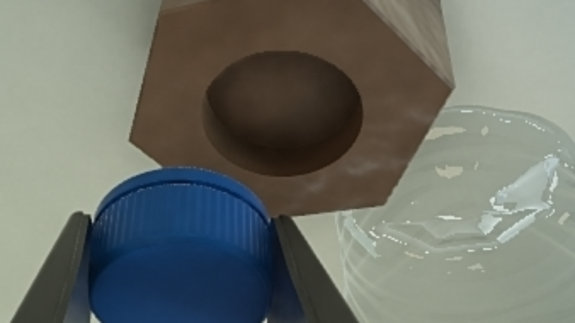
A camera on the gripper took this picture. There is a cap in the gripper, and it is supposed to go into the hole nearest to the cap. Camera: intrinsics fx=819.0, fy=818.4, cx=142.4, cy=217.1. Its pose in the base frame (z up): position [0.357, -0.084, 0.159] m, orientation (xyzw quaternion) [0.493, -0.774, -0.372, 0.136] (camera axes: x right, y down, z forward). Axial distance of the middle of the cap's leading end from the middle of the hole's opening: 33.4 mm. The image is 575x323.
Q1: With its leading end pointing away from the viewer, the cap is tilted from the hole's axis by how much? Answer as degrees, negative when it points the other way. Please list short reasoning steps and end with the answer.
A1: Leading end at (181, 232)
10 mm back along its center line: (179, 277)
If it were straight, that would be at (173, 277)
The difference has a component of 0.3 px toward the viewer
At about 3.99 px/mm, that's 0.3 / 3.99 = 0.1 mm
Its tail end leans asin(0.1 / 10) = 1° that way, so its leading end points away from the viewer
So: 1
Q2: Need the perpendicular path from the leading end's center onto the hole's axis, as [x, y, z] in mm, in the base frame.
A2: [-7.4, -13.5, 0.0]
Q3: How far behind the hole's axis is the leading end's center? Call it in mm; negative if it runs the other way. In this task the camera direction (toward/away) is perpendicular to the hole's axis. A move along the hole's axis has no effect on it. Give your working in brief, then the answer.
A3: Leading end at (181, 232), hole at (280, 117)
Gap along the axis ≈ 33.4 mm
Pushed straight in, it lands at (202, 110)
Its miss has a component of 0.6 px away from the viewer
Scale that way ≈ 4.02 px/mm
Offset = 0.6 / 4.02 = 0.1 mm
So: 0.1
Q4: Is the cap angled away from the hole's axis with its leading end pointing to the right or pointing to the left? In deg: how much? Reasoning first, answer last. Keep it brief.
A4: Leading end at (181, 232)
10 mm back along its center line: (179, 277)
If it were straight, that would be at (173, 277)
The difference has a component of 6.2 px to the right
At about 6.21 px/mm, that's 6.2 / 6.21 = 1.0 mm
Its tail end leans asin(1.0 / 10) = 6° that way, so its leading end points to the left
So: left, 6°
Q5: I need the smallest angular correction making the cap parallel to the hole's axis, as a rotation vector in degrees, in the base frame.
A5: [-5, 2, 0]
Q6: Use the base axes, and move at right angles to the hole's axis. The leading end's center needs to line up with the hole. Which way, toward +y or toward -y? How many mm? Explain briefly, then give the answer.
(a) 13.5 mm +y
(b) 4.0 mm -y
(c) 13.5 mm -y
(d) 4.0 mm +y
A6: Move to the right ≈ 15.4 mm, along [-0.49, -0.87, 0.00]
Move away from the viewer ≈ -0.2 mm, along [-0.87, 0.49, 0.00]
y: 15.4 × -0.87 + -0.2 × 0.49 = -13.5 mm
So: c
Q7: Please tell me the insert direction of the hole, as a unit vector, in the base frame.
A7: [0.00, 0.00, -1.00]
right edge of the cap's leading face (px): (270, 236)
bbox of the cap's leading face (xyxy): [92, 166, 271, 289]
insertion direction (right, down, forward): [0.16, -0.71, 0.69]
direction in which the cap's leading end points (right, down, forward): [0.06, -0.71, 0.70]
